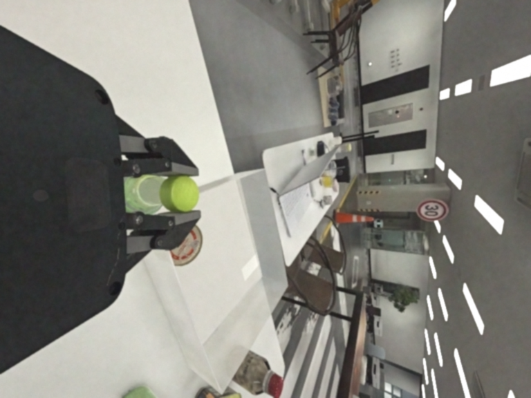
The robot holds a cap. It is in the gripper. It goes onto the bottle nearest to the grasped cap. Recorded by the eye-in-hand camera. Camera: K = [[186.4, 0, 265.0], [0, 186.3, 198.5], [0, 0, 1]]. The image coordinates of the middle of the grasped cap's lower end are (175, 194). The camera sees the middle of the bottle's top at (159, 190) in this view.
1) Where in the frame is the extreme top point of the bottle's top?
(158, 176)

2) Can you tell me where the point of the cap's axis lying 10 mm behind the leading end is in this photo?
(184, 193)

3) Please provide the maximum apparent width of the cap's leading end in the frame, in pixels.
36

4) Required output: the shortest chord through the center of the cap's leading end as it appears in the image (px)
30

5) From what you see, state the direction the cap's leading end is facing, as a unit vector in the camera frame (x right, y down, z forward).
[-0.91, 0.02, 0.40]

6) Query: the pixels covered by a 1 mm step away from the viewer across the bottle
1.1

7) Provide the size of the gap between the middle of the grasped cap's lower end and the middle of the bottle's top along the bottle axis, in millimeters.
29.3

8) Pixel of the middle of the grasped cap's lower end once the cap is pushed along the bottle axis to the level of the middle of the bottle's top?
(157, 195)

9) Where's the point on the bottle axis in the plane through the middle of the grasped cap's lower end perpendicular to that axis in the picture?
(177, 188)

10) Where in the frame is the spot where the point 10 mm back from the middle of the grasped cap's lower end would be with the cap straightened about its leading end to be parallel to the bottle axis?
(182, 193)

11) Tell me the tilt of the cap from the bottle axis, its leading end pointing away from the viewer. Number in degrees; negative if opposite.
-10

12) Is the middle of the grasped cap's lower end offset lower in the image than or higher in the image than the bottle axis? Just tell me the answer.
lower

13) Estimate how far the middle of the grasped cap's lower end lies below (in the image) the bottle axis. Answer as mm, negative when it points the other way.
+4.2

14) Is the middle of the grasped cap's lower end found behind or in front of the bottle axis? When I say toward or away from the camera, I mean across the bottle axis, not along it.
in front

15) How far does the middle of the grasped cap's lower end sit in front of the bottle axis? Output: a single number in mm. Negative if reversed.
+2.1
